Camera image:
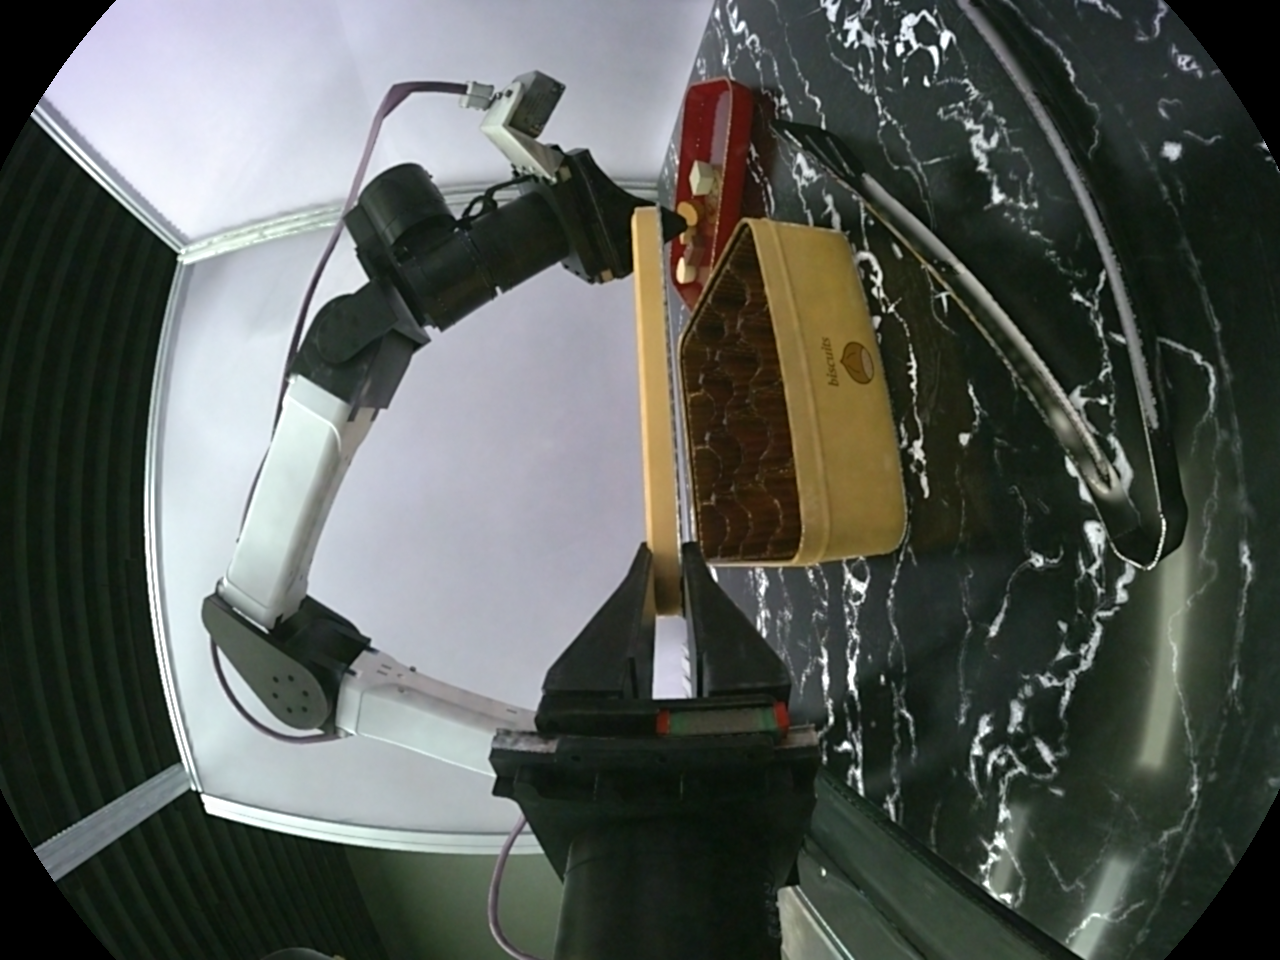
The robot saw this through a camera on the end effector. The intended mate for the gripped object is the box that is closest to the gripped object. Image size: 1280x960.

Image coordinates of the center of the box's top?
(721, 416)

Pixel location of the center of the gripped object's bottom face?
(677, 428)

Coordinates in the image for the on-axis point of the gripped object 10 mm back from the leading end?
(659, 429)

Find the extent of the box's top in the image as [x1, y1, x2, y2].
[675, 201, 808, 566]

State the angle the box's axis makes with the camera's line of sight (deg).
71 degrees

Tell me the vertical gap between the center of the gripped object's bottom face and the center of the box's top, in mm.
33 mm

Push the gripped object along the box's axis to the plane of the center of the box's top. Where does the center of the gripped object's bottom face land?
(733, 426)

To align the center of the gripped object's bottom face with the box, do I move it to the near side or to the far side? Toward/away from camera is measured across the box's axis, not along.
Far side

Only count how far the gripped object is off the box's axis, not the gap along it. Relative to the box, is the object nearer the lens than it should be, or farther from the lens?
Nearer

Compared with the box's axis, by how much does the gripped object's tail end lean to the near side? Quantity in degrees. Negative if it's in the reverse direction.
-13

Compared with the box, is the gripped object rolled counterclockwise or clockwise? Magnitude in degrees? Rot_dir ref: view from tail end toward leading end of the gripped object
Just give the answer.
Clockwise, 3 degrees

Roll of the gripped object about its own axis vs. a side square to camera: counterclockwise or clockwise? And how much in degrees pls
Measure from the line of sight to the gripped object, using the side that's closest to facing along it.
Counterclockwise, 12 degrees

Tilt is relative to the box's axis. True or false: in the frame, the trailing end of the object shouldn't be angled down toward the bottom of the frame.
True

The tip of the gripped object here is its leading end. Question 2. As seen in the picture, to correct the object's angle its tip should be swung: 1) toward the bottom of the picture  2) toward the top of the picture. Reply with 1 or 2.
1
